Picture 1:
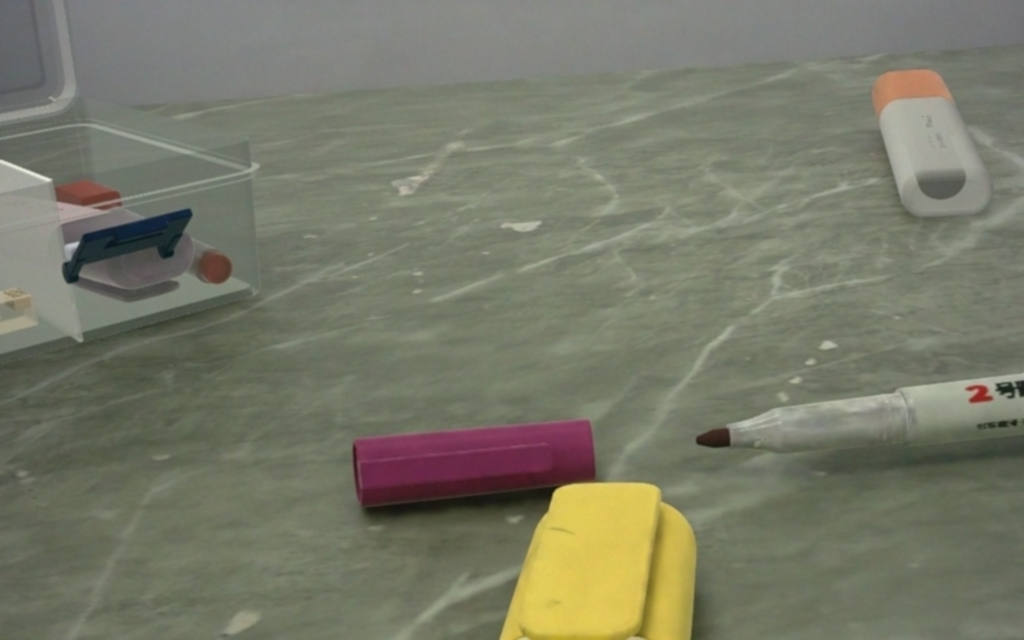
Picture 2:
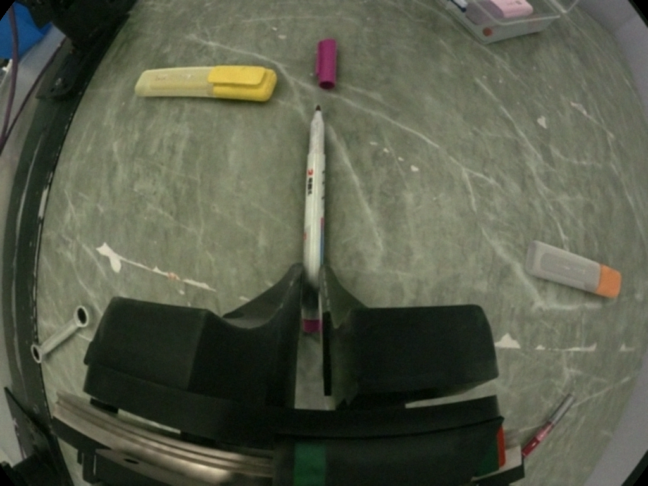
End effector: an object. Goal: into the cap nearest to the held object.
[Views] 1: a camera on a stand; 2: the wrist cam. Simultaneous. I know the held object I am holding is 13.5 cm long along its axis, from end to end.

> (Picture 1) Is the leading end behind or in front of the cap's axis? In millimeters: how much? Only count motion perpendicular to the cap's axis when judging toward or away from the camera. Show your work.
Picture 1: leading end at [695, 440], cap at [592, 449]
Picture 2: leading end at [318, 104], cap at [326, 85]
Let g be the gap along the axis, d the offset away from picture 1's camera, and s the offset downward in picture 1
s ≈ 0.2 mm
In picture 1 it looks 17.5 mm out along the axis: 1.0 g - 0.06 d = 17.5
In picture 2 it looks -4.9 mm across the axis (right is positive): 0.93 d - 0.37 s = -4.9
Solving: g = 17.2 mm, d = -5.2 mm
Final answer: in front, 5.2 mm
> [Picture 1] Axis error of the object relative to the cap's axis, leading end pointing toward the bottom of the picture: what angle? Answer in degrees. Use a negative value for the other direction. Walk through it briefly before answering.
Leading end at [695, 440]
50 mm back along its center line: [989, 407]
If it were straight, that would be at [989, 411]
The difference has a component of 3.9 px toward the top of the picture
At about 5.94 px/mm, that's 3.9 / 5.94 = 0.7 mm
Its rear end leans asin(0.7 / 50) = 1° that way, so its leading end points toward the bottom of the picture
Final answer: +1
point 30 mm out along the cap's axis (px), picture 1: [765, 432]
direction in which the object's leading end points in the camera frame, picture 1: [-0.99, 0.11, -0.01]
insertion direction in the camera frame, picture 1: [-1.00, 0.10, -0.01]
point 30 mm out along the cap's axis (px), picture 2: [325, 123]
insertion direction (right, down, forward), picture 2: [0.03, -1.00, 0.05]
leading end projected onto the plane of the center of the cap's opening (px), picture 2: [319, 83]
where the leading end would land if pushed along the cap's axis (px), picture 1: [594, 451]
